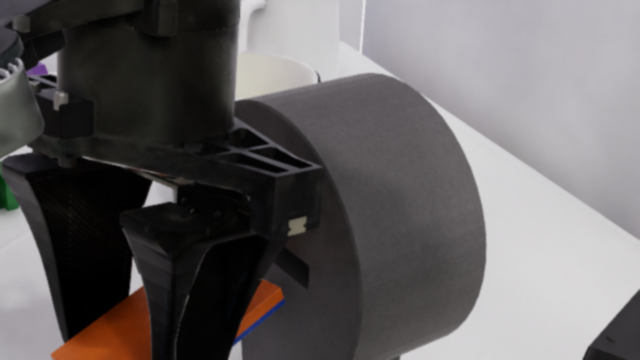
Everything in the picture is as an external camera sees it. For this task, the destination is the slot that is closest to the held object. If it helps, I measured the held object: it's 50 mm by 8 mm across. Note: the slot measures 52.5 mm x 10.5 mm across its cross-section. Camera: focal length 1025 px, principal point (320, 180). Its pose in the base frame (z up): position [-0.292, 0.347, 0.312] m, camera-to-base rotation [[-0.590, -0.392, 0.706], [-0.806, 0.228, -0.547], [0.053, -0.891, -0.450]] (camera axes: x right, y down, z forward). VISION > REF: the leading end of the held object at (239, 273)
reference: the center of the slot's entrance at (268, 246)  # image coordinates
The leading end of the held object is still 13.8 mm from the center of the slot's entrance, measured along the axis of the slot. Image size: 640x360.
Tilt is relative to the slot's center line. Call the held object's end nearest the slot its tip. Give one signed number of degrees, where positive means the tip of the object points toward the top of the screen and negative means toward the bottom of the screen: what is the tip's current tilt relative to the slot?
18

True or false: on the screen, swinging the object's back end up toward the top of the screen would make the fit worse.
False

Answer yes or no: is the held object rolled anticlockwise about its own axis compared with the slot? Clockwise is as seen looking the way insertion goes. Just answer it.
yes

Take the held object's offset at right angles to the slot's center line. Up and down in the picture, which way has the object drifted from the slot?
Down

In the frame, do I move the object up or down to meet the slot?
up

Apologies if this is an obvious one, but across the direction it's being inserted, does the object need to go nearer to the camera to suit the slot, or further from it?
nearer

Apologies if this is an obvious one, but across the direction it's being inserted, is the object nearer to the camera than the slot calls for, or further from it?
further

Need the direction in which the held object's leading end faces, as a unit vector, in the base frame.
[0.17, -0.95, 0.26]

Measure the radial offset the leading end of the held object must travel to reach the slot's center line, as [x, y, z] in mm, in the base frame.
[1.2, 0.0, 6.8]
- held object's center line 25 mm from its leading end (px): (189, 312)
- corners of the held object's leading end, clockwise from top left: (195, 245), (281, 286), (287, 303), (200, 260)
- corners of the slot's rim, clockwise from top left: (232, 206), (309, 266), (308, 290), (232, 229)
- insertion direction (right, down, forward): [0.81, -0.23, 0.55]
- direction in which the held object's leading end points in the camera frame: [0.68, -0.52, 0.52]
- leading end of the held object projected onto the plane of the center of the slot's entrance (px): (269, 263)
